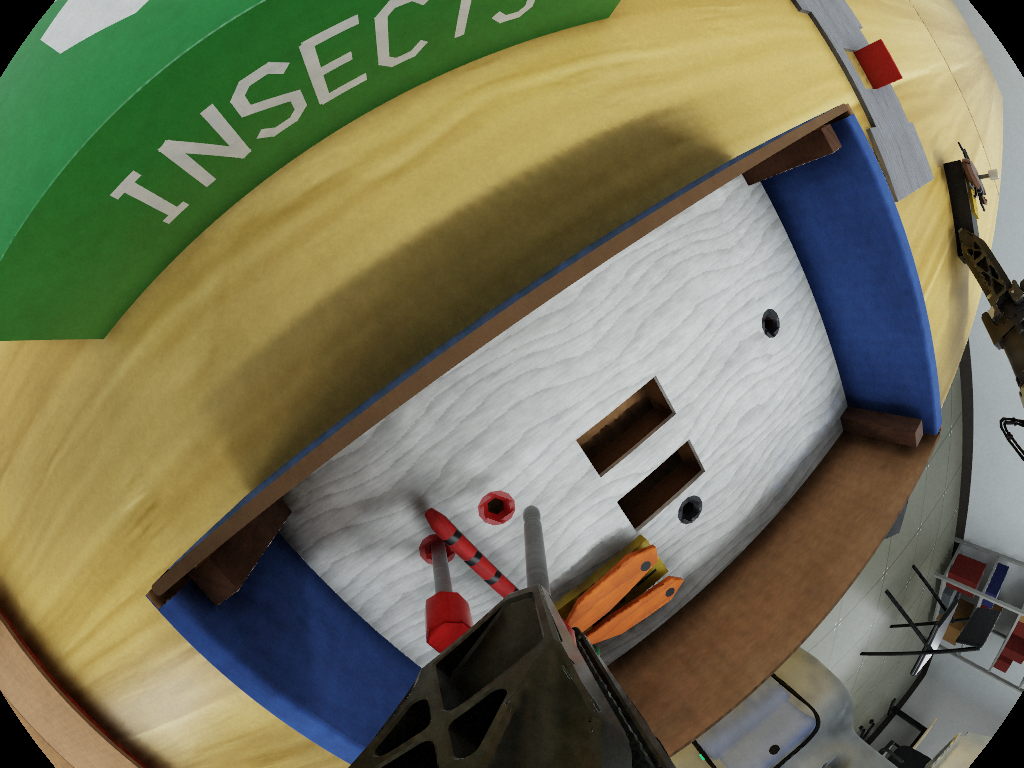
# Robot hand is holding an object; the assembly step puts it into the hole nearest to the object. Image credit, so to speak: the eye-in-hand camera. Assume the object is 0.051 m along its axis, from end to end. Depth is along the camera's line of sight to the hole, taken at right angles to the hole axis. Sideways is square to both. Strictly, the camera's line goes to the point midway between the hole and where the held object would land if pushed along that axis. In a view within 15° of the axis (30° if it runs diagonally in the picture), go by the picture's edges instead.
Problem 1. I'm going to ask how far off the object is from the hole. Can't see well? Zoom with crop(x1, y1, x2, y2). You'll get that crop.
crop(450, 440, 610, 600)
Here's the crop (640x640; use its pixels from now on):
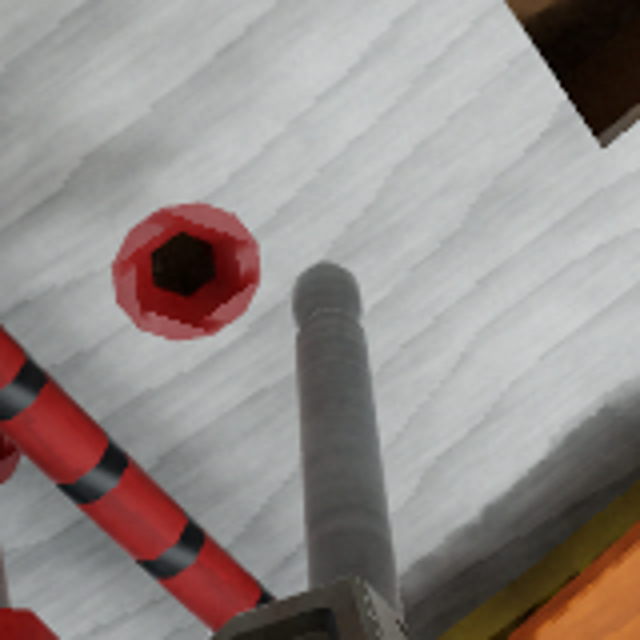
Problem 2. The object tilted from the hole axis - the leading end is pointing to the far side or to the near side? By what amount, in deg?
near side, 1 degree
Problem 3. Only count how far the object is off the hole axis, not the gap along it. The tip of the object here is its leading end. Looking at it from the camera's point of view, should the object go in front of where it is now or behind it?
behind
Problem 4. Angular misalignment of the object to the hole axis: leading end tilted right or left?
right
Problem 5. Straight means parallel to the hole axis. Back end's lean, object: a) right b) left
b
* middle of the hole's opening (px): [187, 273]
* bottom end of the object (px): [323, 270]
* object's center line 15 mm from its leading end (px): [337, 416]
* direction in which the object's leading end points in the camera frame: [-0.01, -0.23, 0.97]
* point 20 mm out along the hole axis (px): [253, 406]
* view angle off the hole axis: 25 degrees
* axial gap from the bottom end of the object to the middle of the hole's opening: 13.2 mm
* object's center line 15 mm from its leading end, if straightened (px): [400, 378]
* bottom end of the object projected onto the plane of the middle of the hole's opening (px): [272, 196]
